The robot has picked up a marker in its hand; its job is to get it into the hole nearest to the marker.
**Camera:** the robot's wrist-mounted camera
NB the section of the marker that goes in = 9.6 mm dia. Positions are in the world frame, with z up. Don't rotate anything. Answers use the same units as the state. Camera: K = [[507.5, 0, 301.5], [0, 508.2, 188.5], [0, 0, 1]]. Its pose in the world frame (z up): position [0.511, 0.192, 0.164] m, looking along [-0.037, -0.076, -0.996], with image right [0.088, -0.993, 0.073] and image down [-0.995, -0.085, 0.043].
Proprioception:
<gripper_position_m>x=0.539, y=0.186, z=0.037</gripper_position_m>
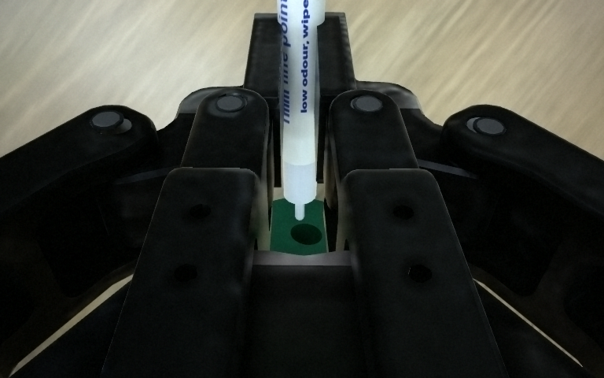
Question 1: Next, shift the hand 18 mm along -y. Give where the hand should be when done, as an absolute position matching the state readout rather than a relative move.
x=0.539, y=0.168, z=0.037
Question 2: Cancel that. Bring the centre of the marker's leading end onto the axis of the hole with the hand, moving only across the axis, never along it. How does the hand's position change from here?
x=0.001, y=-0.003, z=-0.001
